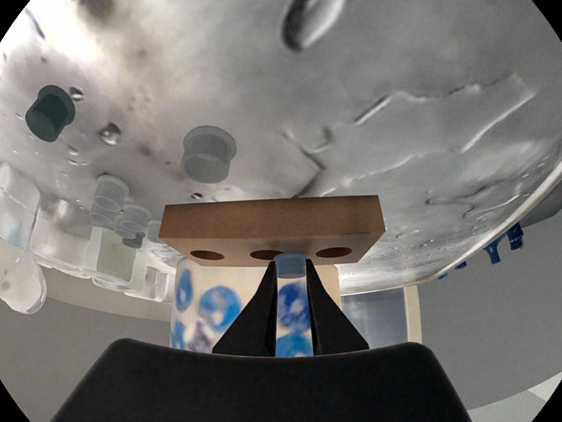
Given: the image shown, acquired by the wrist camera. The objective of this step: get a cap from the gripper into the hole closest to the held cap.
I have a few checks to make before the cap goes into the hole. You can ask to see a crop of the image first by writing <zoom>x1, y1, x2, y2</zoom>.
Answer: <zoom>230, 190, 350, 310</zoom>
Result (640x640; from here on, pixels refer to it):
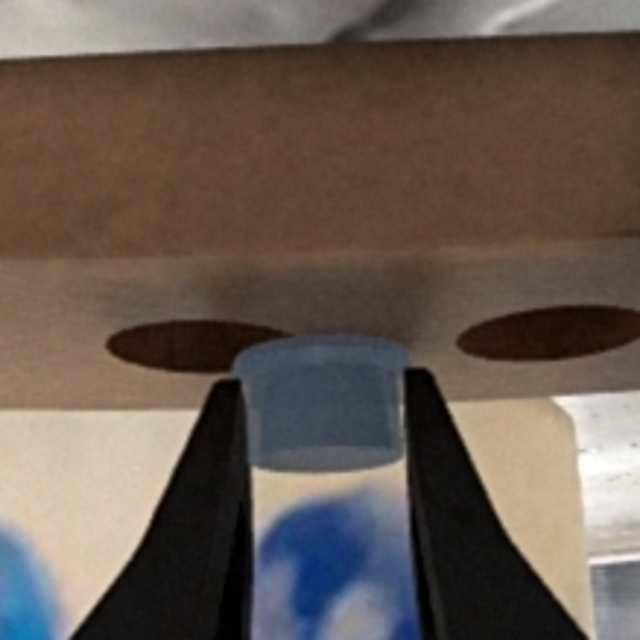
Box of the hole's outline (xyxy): [105, 319, 304, 374]
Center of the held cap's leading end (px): (322, 359)
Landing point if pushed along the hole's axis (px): (322, 353)
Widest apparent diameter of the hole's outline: 199 px
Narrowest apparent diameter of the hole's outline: 55 px

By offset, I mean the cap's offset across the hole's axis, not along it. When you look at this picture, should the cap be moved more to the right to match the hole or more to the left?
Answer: left

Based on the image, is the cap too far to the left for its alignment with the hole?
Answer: No
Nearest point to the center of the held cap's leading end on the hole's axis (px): (204, 355)

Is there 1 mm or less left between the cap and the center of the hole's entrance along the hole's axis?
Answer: Yes
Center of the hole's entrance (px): (204, 349)
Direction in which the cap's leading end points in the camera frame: [-0.02, -0.89, 0.46]
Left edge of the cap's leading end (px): (231, 361)

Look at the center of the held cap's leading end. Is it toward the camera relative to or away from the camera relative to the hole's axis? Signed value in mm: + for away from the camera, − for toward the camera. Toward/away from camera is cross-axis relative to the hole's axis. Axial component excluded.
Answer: 2
